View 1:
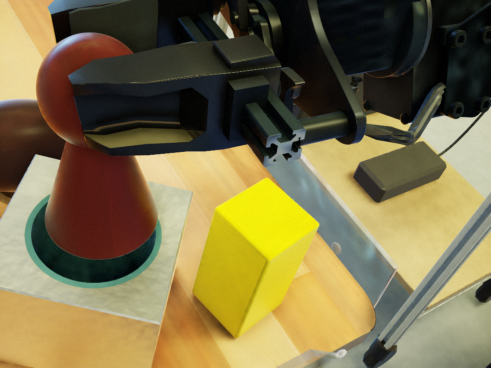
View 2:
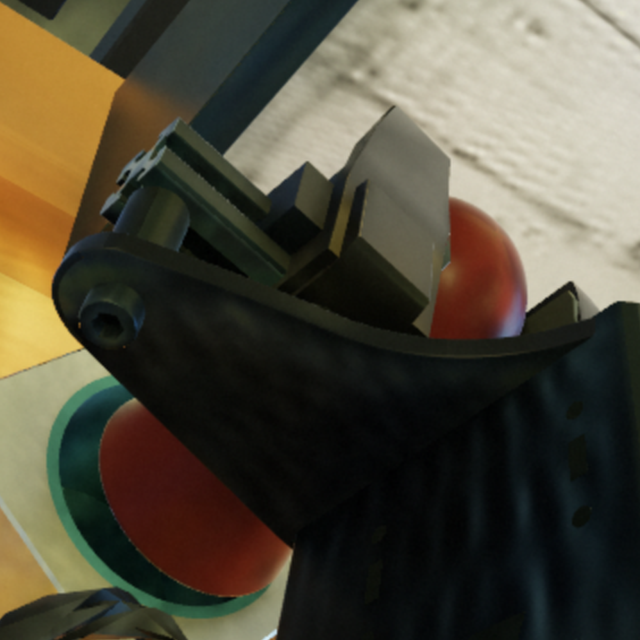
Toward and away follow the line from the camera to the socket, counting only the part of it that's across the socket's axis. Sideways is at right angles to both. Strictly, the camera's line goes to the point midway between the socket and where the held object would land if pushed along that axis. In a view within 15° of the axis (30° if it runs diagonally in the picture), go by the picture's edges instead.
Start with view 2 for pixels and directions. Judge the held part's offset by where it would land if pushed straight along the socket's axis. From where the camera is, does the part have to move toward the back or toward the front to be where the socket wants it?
back
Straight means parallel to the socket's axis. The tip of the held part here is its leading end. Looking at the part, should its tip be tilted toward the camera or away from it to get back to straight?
away
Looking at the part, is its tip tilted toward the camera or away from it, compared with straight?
toward
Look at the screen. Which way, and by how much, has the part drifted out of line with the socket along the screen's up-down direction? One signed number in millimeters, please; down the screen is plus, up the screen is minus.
+3.1 mm
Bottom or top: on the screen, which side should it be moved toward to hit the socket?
top
